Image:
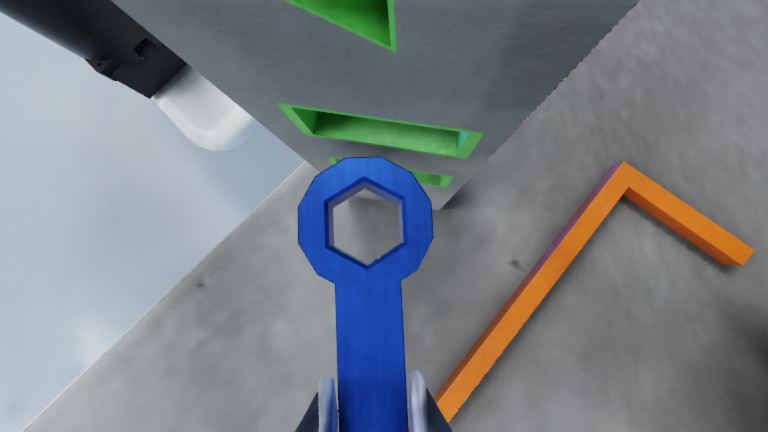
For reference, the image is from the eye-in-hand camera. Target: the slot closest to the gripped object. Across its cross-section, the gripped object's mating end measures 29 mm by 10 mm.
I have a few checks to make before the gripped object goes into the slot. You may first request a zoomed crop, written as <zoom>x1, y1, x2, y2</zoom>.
<zoom>190, 2, 620, 432</zoom>
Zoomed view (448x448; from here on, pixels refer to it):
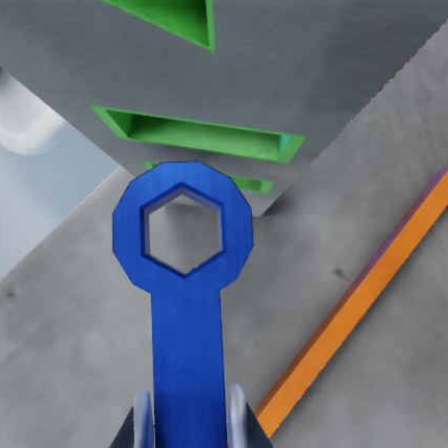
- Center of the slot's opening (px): [198, 137]
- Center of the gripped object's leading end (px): [181, 167]
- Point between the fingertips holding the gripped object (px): [190, 416]
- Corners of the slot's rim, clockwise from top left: [104, 109], [290, 136], [276, 160], [128, 138]
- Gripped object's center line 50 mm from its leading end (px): [190, 400]
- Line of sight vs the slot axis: 71°
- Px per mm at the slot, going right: 4.9
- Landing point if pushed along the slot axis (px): [185, 145]
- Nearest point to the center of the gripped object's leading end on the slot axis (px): [194, 161]
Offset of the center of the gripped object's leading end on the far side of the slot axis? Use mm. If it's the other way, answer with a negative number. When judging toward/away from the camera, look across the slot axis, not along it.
7.5
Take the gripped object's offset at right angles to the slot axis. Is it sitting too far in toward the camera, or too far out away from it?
Too far out away from it
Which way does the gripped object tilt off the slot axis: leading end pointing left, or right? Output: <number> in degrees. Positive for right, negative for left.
-13
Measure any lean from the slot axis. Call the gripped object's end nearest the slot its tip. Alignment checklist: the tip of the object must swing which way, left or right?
right
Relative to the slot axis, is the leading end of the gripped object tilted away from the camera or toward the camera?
Away
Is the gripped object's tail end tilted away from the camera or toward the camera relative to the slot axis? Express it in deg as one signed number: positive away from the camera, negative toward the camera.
-3
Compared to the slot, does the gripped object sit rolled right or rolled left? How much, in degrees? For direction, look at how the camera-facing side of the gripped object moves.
Right, 6°
